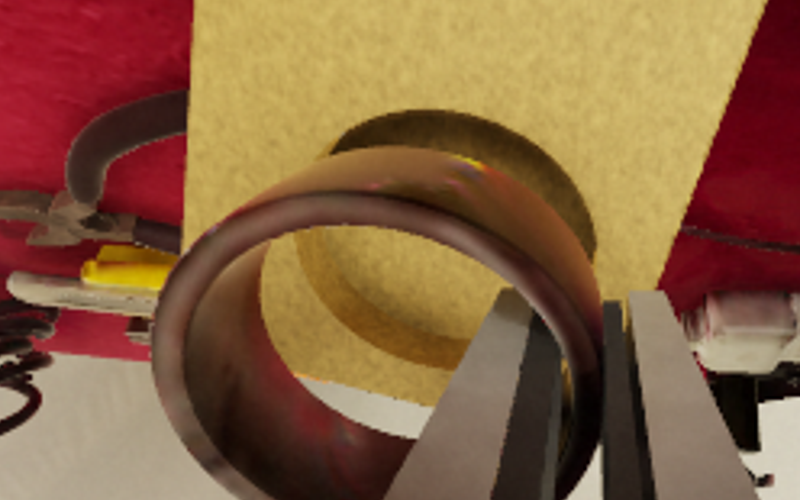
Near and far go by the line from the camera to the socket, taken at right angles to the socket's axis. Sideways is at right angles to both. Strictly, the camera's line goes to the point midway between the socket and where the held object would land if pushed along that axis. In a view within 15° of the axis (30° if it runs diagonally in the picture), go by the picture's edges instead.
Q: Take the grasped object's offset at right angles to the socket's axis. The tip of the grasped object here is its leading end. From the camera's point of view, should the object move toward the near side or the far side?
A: Toward the far side.

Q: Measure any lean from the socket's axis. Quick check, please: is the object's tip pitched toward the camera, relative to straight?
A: No

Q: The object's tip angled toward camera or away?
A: away

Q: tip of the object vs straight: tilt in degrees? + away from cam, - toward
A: +3°
